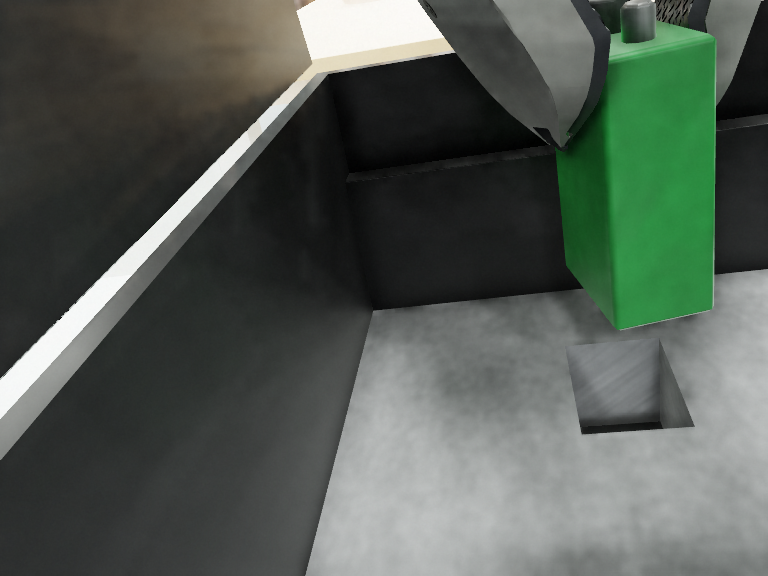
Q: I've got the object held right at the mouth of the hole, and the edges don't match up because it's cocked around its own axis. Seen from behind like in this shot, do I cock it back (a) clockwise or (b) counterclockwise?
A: a
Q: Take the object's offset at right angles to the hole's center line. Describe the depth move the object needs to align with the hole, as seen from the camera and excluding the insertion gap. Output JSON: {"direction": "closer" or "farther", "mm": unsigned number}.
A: {"direction": "closer", "mm": 3.6}
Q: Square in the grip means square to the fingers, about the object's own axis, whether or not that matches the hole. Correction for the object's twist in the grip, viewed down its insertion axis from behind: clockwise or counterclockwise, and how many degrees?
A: Clockwise 2°
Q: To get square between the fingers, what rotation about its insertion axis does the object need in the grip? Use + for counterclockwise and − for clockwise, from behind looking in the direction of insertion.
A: -2°
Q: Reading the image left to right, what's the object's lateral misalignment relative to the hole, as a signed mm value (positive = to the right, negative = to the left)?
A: +2.8 mm
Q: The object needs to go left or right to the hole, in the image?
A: Left
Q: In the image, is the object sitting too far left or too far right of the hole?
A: Right
